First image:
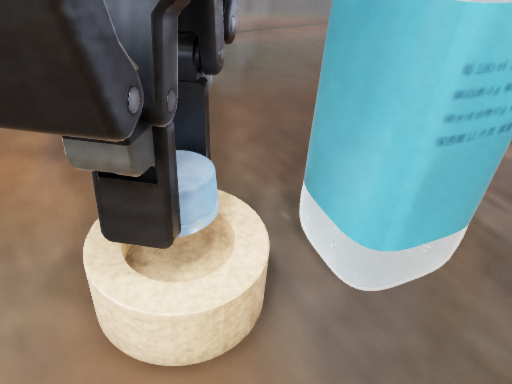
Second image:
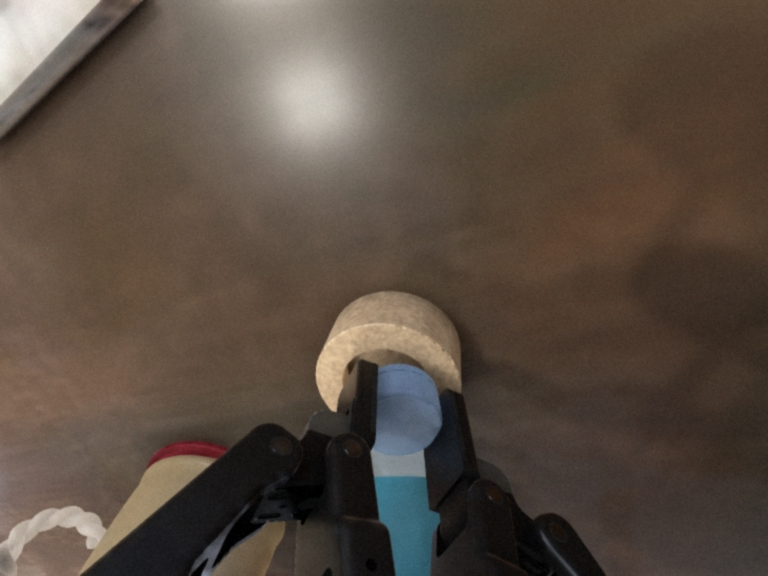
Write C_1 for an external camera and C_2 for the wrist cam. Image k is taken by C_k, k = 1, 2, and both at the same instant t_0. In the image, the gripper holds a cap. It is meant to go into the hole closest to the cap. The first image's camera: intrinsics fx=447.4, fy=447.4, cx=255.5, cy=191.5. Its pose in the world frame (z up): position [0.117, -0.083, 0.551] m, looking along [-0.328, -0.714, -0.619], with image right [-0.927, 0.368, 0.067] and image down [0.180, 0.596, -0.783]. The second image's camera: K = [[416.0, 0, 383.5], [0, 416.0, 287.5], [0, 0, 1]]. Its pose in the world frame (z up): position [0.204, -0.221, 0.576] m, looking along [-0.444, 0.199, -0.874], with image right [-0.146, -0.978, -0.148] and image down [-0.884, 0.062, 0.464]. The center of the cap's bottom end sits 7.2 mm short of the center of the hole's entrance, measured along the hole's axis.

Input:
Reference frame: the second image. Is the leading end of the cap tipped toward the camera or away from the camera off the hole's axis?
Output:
Away
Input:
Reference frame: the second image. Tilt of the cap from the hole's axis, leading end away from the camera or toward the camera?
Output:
Away
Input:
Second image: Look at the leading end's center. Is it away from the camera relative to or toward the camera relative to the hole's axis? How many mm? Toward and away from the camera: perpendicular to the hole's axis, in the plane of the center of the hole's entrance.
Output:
Toward, 2.6 mm
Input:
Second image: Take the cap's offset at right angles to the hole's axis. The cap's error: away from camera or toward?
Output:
Toward the camera.
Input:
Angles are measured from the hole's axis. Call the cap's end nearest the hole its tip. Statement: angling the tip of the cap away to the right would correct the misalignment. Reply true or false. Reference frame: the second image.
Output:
true
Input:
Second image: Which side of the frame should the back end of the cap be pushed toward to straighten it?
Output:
Left
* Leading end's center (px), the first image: [170, 212]
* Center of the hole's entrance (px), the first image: [178, 238]
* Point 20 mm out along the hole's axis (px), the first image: [176, 190]
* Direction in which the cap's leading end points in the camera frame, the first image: [0.01, 0.87, 0.49]
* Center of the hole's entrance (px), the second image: [386, 386]
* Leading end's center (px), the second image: [397, 396]
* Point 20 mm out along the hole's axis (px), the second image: [378, 423]
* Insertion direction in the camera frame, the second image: [0.15, -0.46, 0.87]
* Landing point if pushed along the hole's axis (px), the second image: [399, 383]
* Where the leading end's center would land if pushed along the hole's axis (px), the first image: [171, 228]
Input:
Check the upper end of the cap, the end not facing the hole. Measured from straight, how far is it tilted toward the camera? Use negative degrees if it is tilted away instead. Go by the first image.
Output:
-10°
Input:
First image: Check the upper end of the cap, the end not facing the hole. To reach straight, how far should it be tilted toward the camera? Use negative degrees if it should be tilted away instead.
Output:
10°
